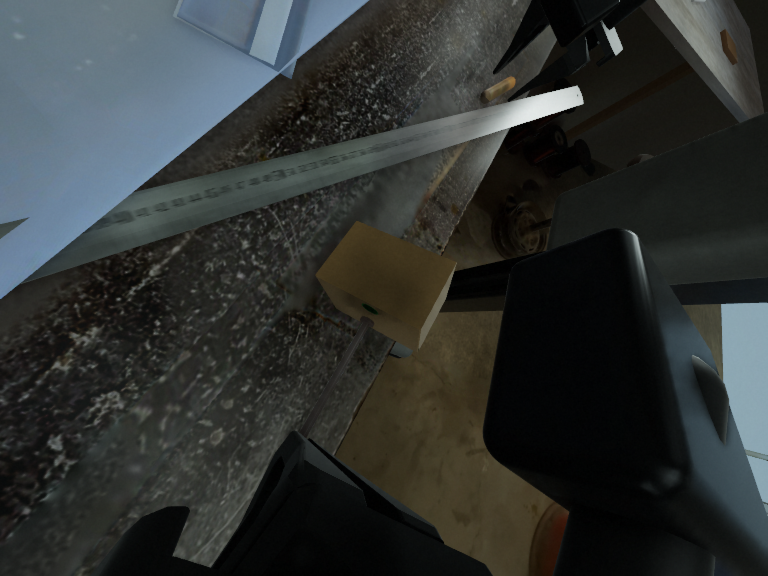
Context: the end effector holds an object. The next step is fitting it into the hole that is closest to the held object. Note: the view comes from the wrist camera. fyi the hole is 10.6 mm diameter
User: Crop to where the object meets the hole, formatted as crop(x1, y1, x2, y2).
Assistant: crop(320, 300, 420, 400)
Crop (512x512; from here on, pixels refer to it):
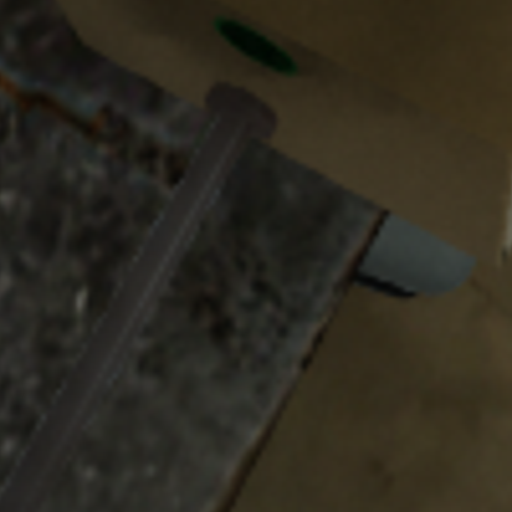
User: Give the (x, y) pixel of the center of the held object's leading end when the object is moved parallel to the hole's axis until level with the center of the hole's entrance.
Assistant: (270, 64)
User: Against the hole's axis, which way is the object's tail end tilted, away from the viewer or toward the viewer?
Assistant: toward
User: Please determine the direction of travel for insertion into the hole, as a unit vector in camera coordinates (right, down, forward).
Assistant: [0.50, -0.79, 0.35]
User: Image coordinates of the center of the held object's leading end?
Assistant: (248, 99)
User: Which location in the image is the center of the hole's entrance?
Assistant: (255, 46)
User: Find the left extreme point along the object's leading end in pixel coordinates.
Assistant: (214, 79)
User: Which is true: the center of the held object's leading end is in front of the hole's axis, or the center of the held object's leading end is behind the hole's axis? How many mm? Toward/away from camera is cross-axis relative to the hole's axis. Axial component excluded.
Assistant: Hard to tell from this view: probably between 0 mm and 10 mm behind. A closer look or another angle would help.
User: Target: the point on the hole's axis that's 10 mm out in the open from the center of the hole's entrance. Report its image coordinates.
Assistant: (211, 115)
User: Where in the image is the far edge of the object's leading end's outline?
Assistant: (240, 111)
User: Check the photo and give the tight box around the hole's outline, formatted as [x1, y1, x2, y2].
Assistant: [218, 21, 292, 71]
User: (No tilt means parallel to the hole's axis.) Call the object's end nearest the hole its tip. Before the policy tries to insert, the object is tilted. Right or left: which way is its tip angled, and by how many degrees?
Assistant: Left, 2 degrees
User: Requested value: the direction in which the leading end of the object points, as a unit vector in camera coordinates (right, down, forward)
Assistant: [0.43, -0.76, 0.49]
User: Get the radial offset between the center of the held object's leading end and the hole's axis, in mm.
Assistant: 4 mm
